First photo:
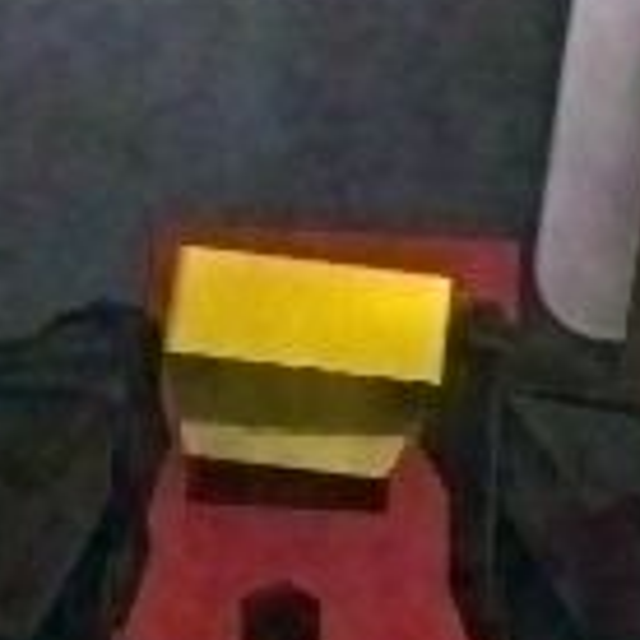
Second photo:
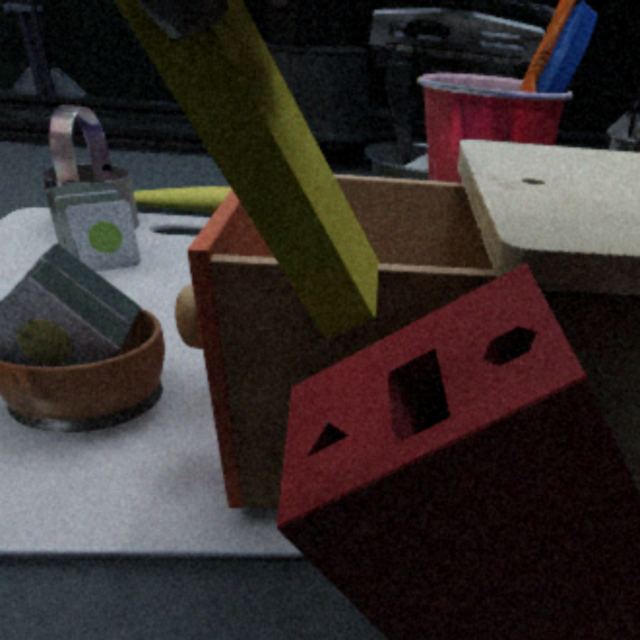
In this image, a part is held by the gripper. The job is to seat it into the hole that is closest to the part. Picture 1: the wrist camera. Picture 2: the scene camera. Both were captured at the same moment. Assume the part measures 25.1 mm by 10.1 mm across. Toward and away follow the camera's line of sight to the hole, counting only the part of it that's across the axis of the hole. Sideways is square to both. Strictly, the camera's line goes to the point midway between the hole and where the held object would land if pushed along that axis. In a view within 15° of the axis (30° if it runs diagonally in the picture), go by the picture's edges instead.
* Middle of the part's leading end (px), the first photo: [288, 428]
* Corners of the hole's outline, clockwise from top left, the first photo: [191, 411], [390, 422], [387, 513], [184, 502]
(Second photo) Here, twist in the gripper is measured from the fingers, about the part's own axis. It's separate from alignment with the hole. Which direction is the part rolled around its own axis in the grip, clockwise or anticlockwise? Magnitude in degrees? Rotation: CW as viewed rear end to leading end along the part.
Clockwise, 5 deg
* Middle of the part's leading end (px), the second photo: [355, 300]
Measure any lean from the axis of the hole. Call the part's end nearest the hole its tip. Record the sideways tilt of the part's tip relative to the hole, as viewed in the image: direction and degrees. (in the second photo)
Left, 4°
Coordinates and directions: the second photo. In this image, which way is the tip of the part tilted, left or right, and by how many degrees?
Left, 4 degrees
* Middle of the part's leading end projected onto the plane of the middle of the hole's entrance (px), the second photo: [417, 393]
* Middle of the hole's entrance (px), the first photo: [288, 462]
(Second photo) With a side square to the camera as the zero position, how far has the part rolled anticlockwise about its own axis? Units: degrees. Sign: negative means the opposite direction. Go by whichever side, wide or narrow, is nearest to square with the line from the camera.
-15
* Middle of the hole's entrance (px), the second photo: [416, 393]
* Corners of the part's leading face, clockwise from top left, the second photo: [337, 281], [379, 262], [376, 321], [327, 342]
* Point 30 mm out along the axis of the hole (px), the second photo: [337, 274]
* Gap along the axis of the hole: 2.43 cm
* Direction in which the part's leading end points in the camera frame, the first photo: [0.00, 0.22, 0.98]
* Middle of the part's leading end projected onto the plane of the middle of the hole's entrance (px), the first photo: [286, 464]
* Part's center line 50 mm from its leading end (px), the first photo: [299, 360]
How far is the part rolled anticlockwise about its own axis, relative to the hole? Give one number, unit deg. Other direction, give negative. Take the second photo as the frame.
-4
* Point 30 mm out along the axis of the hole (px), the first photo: [291, 416]
